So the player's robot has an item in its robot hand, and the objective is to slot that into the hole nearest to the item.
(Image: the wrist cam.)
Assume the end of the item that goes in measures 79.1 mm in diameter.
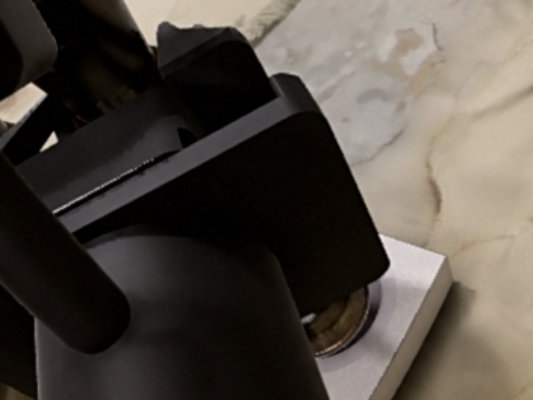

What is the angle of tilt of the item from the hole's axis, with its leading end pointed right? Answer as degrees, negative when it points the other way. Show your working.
Leading end at (310, 301)
50 mm back along its center line: (285, 273)
If it were straight, that would be at (283, 267)
The difference has a component of 1.4 px right
At about 1.7 px/mm, that's 1.4 / 1.7 = 0.8 mm
Its rear end leans asin(0.8 / 50) = 1° that way, so its leading end points left
Answer: -1
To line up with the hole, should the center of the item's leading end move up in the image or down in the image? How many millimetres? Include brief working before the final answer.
Leading end at (310, 301), hole at (319, 299)
Gap along the axis ≈ 5.7 mm
Pushed straight in, it lands at (312, 304)
Its miss has a component of 3.6 px down in the image
Scale that way ≈ 1.38 px/mm
Offset = 3.6 / 1.38 = 2.6 mm
Answer: up, 2.6 mm
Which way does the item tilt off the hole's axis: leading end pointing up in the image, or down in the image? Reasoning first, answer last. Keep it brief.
Leading end at (310, 301)
50 mm back along its center line: (285, 273)
If it were straight, that would be at (283, 267)
The difference has a component of 6.4 px down in the image
At about 1.52 px/mm, that's 6.4 / 1.52 = 4.2 mm
Its rear end leans asin(4.2 / 50) = 5° that way, so its leading end points up in the image
Answer: up
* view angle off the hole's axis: 29 degrees
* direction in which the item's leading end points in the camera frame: [0.44, 0.56, 0.70]
